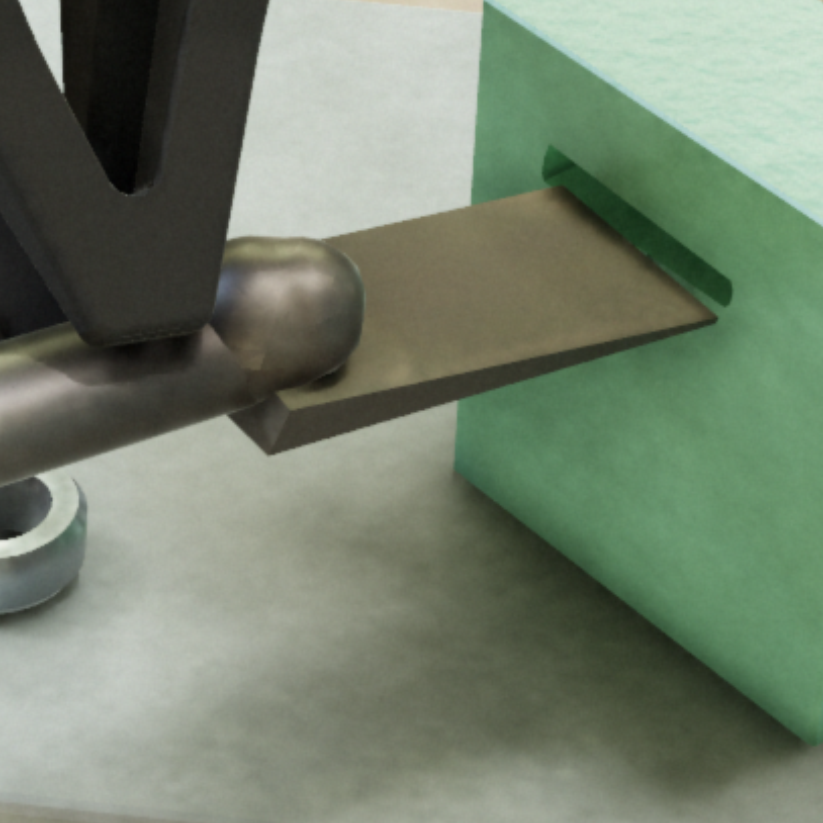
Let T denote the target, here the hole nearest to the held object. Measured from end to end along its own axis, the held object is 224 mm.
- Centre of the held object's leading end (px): (638, 252)
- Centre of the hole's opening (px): (636, 224)
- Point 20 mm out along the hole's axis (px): (510, 285)
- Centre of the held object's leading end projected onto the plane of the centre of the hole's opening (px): (657, 242)
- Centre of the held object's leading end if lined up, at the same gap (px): (616, 234)
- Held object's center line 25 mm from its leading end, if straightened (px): (479, 329)
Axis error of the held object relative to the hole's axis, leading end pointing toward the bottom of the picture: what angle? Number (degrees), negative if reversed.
+8
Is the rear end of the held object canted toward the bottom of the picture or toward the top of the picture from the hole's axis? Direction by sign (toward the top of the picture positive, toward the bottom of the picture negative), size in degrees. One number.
+8
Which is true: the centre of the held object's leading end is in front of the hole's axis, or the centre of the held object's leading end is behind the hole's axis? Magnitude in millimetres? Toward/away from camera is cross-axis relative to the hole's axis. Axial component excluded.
2.4 mm in front
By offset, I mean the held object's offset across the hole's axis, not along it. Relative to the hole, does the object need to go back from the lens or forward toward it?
Back from the lens, 2.4 mm.
